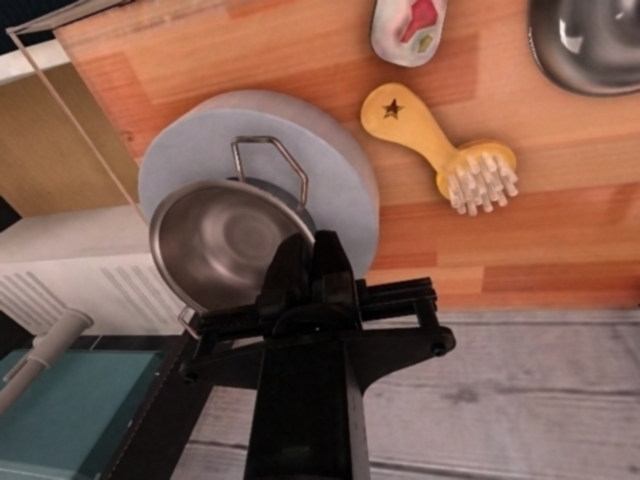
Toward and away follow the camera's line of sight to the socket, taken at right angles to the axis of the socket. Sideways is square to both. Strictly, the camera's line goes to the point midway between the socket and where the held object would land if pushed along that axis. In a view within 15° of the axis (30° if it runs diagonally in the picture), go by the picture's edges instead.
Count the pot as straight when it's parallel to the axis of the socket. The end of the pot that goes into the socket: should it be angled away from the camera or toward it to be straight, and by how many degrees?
Toward the camera, 7.9°
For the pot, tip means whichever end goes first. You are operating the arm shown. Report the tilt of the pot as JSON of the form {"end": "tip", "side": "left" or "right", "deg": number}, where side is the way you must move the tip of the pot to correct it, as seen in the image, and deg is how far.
{"end": "tip", "side": "left", "deg": 4.9}
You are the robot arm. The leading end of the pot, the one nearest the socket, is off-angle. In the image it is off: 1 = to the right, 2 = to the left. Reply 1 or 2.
1
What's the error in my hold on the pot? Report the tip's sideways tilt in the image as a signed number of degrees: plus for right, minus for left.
4.9°
